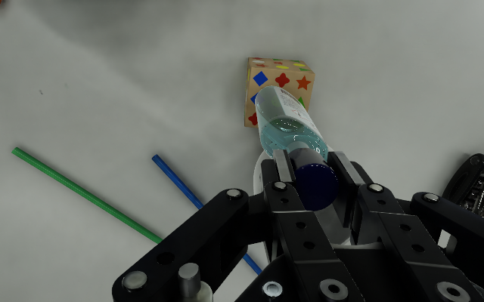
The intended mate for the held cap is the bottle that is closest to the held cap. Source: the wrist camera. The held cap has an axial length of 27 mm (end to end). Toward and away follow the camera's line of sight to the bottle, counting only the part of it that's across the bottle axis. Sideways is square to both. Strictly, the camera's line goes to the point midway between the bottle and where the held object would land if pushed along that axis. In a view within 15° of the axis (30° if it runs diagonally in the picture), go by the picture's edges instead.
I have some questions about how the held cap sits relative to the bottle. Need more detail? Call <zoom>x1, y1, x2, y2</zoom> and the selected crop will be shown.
<zoom>250, 110, 350, 210</zoom>
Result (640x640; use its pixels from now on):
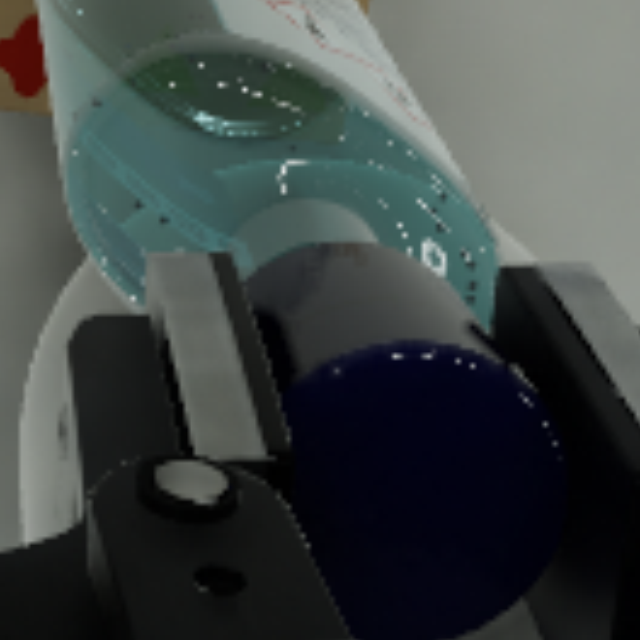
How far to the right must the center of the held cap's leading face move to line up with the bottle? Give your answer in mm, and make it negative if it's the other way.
0.3
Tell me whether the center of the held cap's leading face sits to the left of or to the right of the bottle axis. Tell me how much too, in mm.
Left, 0.3 mm
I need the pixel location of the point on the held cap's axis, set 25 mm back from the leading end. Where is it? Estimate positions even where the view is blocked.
(401, 496)
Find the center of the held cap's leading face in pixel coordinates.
(338, 374)
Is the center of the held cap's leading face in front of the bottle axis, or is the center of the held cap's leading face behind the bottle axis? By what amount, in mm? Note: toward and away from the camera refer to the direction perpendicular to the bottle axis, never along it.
In front, 0.8 mm
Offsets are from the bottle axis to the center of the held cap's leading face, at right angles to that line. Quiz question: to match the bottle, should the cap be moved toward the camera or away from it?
Away from it
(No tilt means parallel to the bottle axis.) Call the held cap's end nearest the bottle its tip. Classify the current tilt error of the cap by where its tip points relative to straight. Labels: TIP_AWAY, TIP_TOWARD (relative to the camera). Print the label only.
TIP_AWAY
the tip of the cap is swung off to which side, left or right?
left
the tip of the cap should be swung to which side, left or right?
right
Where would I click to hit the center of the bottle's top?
(302, 274)
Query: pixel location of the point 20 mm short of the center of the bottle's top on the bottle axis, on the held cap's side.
(341, 372)
